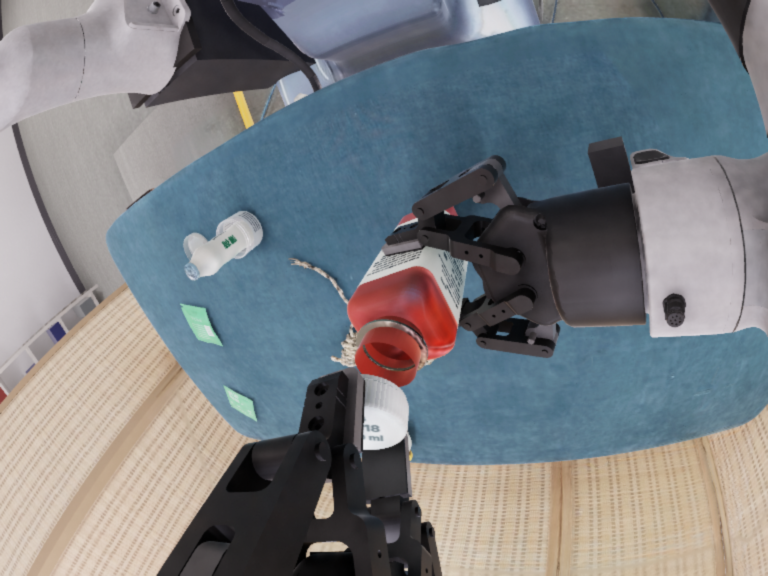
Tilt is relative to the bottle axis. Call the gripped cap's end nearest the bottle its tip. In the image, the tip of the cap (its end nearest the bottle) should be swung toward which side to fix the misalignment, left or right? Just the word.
right
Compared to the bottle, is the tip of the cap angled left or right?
Left.
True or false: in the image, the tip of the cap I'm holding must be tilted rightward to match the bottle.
True
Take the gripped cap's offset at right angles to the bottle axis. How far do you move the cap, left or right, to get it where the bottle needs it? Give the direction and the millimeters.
3 mm right
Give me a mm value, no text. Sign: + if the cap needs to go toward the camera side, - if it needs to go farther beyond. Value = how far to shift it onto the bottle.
-7
